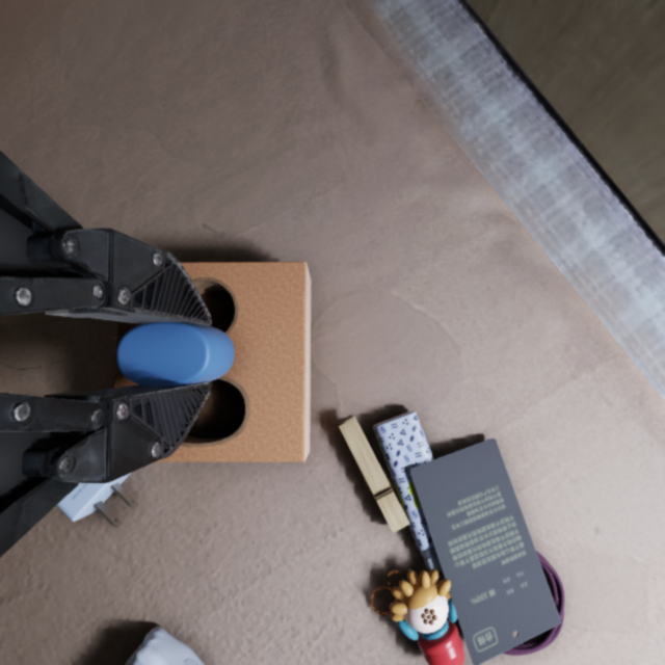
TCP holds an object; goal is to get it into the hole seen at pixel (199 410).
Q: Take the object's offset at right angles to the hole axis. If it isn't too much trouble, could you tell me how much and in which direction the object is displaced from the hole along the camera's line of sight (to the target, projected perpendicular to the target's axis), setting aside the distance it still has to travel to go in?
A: 5.0 mm away from the camera

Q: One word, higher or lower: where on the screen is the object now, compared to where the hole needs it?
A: higher

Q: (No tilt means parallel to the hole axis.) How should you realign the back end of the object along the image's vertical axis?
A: Tilt it up

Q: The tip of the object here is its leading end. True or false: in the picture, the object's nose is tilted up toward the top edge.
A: True
